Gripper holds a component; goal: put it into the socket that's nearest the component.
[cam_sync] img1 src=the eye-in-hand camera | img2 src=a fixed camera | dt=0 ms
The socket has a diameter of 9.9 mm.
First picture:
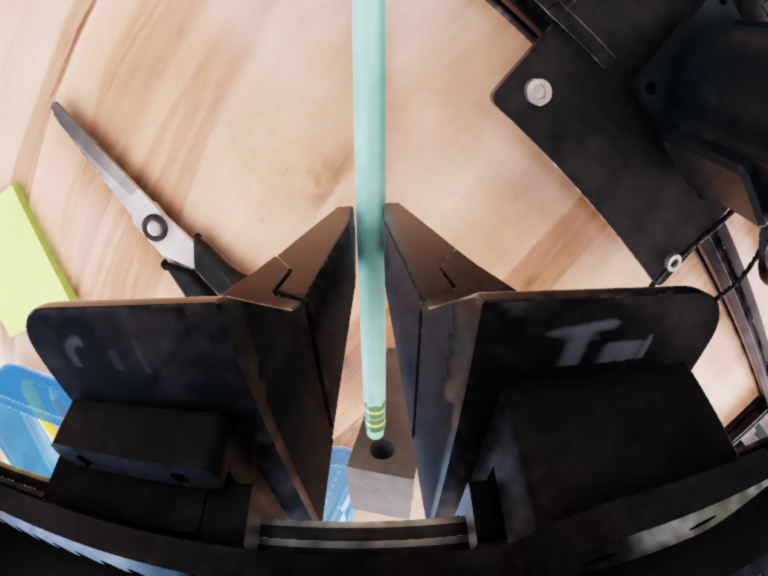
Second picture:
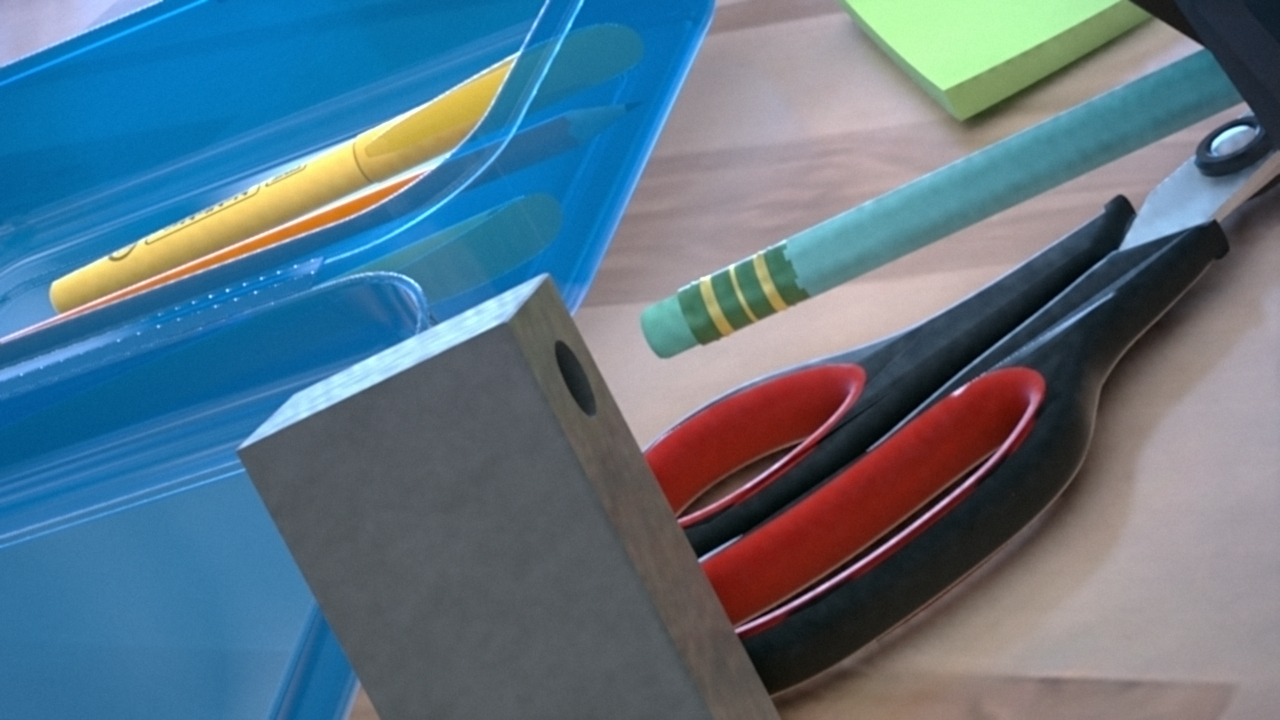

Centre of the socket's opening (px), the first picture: (382, 449)
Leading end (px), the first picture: (375, 434)
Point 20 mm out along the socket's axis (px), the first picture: (382, 417)
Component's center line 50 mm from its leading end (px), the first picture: (373, 326)
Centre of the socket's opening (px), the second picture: (575, 378)
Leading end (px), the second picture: (649, 337)
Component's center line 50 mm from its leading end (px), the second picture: (1044, 157)
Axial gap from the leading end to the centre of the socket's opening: 9.5 mm
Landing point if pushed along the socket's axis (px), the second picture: (578, 371)
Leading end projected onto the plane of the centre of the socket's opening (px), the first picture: (375, 448)

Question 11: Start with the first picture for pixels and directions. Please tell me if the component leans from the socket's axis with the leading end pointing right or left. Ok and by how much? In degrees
0°

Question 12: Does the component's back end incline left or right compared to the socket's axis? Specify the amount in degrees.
0°

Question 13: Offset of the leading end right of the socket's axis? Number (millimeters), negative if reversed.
-2.5

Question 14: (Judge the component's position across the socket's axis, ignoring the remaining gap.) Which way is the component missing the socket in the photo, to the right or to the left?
It's missing it to the left.

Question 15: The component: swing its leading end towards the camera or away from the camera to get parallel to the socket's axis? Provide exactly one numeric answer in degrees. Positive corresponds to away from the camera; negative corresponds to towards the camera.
1

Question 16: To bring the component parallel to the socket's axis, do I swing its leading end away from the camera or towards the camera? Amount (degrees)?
Away, 1°

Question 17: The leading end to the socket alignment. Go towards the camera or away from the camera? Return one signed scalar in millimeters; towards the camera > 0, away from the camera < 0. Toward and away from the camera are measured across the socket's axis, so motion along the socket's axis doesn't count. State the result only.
0.2

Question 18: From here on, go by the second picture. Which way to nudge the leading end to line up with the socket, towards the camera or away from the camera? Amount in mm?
Towards, 2.4 mm

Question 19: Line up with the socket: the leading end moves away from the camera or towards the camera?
Towards
